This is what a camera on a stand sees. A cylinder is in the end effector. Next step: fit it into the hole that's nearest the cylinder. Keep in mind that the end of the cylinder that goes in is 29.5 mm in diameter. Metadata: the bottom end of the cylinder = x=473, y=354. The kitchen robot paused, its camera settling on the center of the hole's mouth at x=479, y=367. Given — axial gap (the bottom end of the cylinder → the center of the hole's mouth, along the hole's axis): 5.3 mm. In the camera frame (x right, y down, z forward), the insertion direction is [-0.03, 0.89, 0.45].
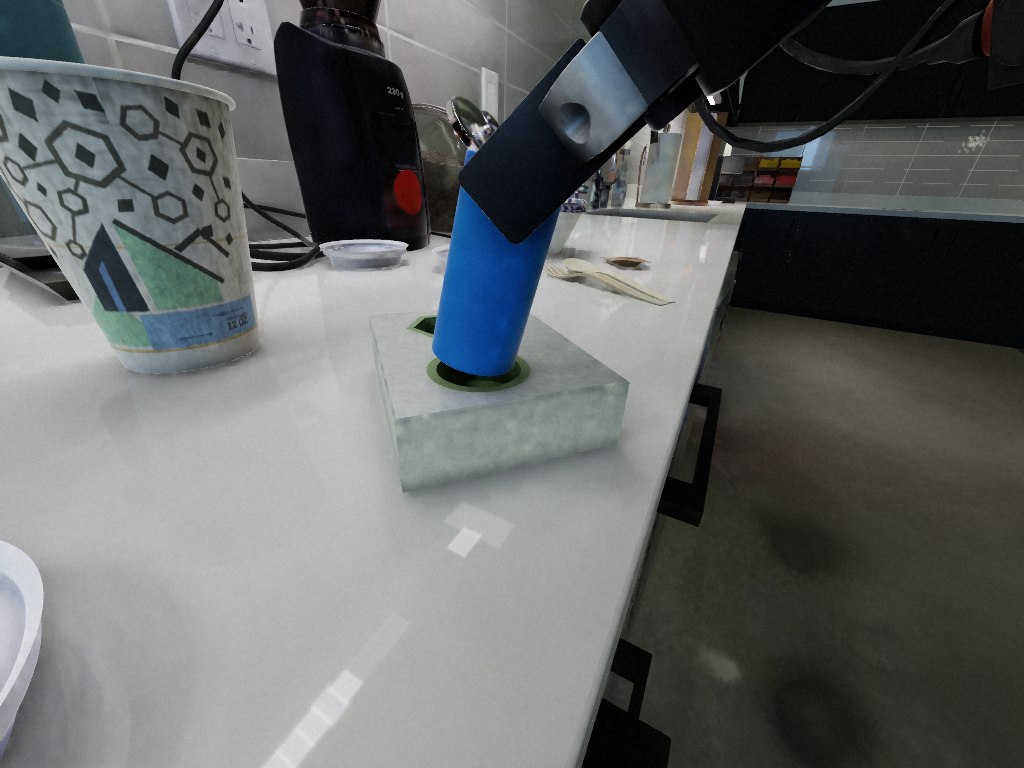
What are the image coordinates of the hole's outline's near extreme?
x=479, y=387

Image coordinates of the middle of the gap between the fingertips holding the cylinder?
x=495, y=208

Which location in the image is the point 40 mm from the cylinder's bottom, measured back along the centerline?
x=501, y=238

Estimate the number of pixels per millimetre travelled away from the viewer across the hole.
1.2

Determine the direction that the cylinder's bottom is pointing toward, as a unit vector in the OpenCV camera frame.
[-0.26, 0.84, 0.48]

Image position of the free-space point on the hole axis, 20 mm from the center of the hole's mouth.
x=478, y=313

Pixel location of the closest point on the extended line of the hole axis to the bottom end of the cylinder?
x=478, y=354

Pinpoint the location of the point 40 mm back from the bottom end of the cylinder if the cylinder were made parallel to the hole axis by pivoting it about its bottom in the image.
x=472, y=233

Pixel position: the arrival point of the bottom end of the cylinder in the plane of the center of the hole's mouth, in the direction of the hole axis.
x=473, y=368

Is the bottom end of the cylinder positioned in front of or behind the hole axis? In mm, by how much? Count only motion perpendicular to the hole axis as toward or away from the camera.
in front, 0.5 mm

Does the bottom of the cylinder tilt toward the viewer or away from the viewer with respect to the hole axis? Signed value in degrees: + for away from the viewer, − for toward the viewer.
4

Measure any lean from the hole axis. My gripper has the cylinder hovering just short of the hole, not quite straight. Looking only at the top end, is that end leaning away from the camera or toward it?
Toward the camera.

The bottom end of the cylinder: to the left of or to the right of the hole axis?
left

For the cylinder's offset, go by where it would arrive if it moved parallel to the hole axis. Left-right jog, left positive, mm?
-1.9 mm

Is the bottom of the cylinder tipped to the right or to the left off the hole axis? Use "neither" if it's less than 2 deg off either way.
left

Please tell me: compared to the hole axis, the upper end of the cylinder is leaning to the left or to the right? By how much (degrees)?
right, 13 deg
